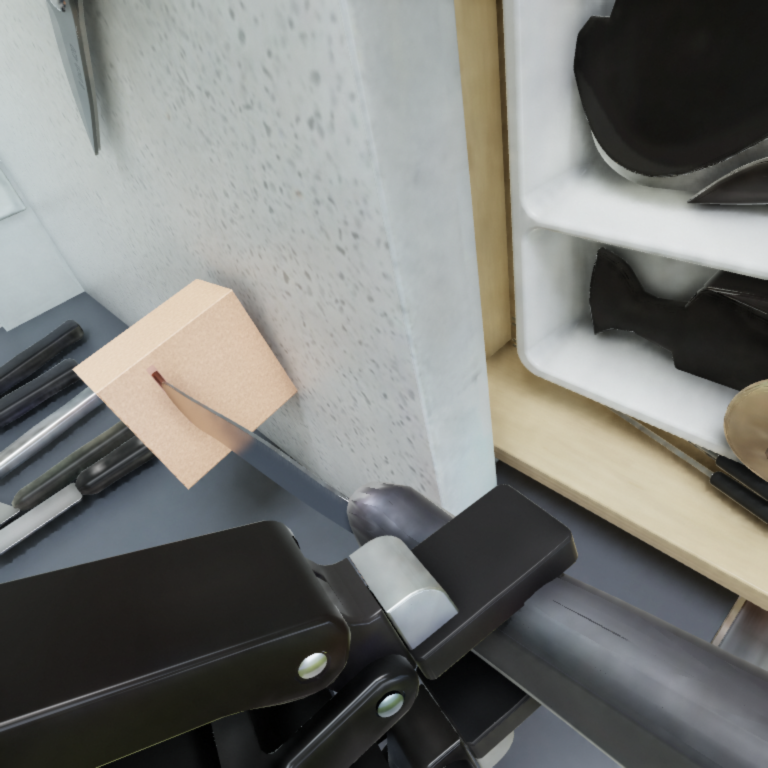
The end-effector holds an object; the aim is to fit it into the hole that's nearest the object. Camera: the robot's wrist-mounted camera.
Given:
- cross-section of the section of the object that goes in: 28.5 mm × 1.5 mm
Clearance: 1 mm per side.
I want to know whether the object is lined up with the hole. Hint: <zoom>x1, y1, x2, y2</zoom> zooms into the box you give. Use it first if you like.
<zoom>120, 350, 280, 510</zoom>
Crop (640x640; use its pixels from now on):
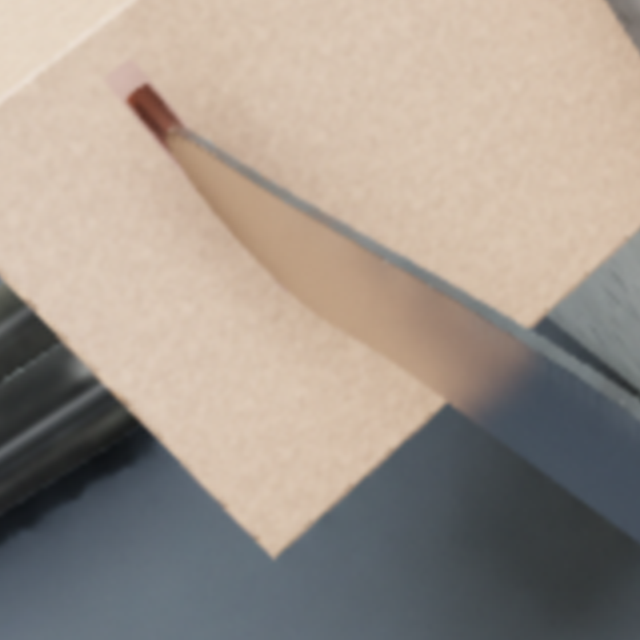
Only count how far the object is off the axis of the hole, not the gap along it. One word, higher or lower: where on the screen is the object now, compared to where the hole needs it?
lower
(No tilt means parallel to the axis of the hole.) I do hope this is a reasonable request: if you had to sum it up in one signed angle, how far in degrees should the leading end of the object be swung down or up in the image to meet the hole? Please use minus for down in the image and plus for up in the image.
+4°
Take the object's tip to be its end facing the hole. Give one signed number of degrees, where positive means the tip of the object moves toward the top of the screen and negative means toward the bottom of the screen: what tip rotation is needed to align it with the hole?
4
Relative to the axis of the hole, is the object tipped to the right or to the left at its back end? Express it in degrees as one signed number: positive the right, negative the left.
-1
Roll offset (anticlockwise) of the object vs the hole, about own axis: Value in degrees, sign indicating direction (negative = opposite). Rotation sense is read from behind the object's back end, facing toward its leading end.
-3
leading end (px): (204, 192)
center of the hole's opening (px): (211, 181)
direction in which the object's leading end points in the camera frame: [-0.63, -0.20, 0.75]
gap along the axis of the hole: 0.3 mm
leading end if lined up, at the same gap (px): (212, 181)
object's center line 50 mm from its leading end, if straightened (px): (378, 324)
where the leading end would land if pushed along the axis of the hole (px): (203, 191)
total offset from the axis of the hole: 1.6 mm
